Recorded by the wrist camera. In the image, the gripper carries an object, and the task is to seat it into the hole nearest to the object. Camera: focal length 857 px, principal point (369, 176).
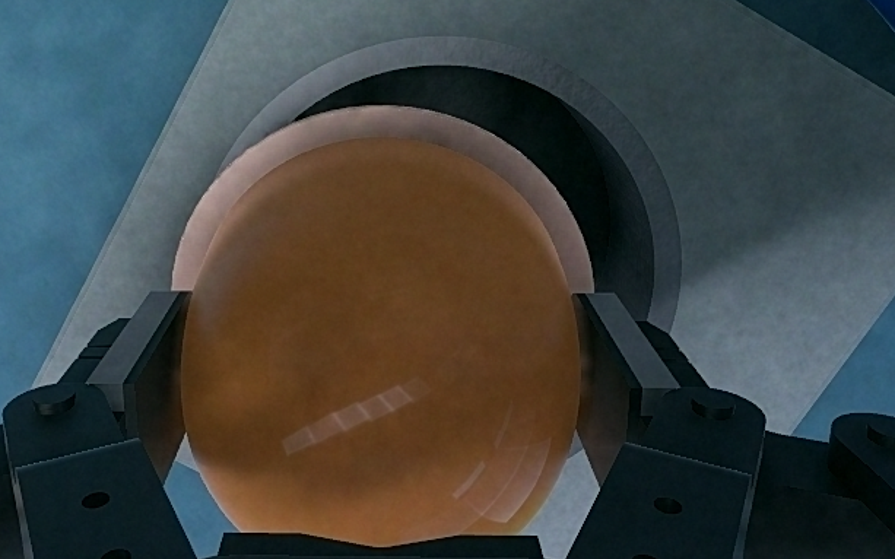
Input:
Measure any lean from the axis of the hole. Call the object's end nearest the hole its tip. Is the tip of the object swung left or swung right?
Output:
It's swung right.

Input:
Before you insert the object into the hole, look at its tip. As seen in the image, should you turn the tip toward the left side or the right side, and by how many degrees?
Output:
The left side, 2 degrees

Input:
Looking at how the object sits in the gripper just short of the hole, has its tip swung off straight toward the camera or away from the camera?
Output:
Its tip has swung 4° toward the camera.

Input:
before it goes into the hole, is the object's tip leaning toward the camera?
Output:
yes

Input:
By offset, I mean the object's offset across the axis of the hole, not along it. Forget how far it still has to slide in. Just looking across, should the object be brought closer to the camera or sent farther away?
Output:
closer

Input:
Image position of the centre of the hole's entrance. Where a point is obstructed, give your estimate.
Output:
(437, 281)

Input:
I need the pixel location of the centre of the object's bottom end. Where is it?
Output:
(381, 309)

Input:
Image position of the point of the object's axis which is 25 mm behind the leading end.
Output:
(379, 377)

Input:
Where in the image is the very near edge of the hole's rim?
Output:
(414, 66)

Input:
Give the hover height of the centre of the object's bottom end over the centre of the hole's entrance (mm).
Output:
4.7 mm

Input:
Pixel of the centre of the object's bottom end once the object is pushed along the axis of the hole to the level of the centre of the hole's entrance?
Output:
(381, 300)
